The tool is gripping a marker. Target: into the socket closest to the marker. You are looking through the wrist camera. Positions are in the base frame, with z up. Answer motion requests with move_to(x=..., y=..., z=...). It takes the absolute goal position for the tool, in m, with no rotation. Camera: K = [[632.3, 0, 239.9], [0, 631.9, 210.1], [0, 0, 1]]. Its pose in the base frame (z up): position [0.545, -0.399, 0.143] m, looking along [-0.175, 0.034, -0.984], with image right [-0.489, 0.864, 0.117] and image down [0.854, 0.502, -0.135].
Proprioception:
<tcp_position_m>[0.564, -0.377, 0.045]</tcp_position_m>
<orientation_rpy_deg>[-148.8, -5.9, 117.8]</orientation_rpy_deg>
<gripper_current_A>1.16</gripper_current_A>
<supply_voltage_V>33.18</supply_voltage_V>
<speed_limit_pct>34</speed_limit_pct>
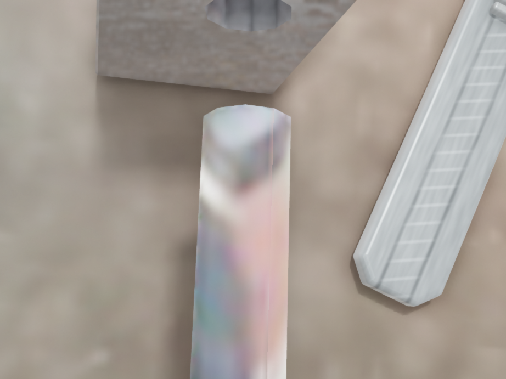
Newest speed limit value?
34%
